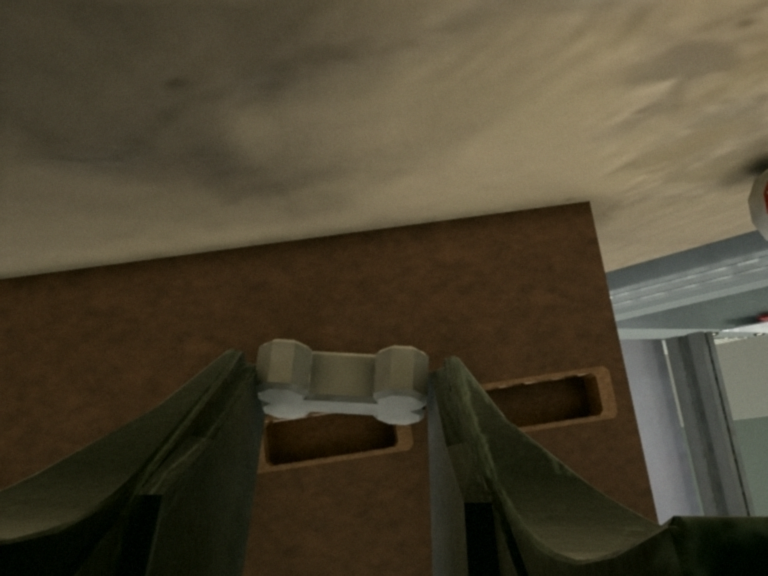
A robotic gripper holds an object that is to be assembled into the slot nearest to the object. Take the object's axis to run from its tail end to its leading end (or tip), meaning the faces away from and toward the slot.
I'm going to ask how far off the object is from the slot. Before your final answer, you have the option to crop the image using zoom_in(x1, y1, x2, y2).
zoom_in(220, 250, 490, 520)
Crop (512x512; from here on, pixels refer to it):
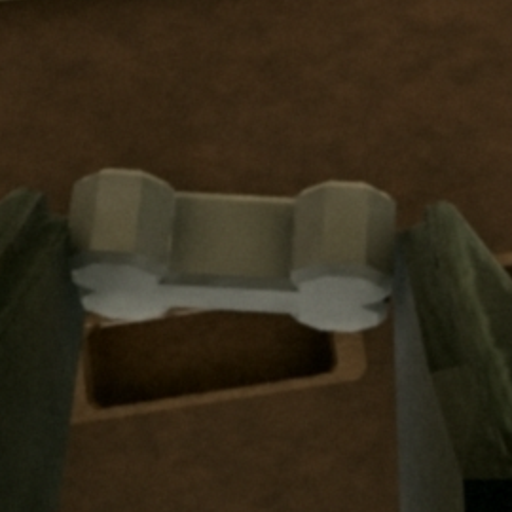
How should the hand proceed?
Tilt the object's tail end 18° toward the bottom of the picture, pivoting on its leading end. Turn it 12° anticlockwise, as seen from its tail end. Shift the object 3.5 mm to the left and 6.5 mm toward the bottom of the picture. Then slide it straight in.
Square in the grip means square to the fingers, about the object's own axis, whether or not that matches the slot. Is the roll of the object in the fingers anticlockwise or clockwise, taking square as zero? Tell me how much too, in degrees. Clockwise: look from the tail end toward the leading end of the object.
Clockwise, 2°
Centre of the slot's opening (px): (208,349)
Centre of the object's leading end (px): (235,283)
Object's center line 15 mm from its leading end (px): (231,227)
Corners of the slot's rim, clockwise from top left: (77,326), (326,289), (339,372), (87,411)
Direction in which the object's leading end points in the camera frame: [-0.02, 0.49, 0.87]
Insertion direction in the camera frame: [-0.05, 0.20, 0.98]
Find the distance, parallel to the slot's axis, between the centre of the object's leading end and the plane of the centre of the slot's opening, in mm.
Can't tell exactly from nearly end-on: probably 28 to 48 mm. A side view would settle it.
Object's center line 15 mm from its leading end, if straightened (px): (234,274)
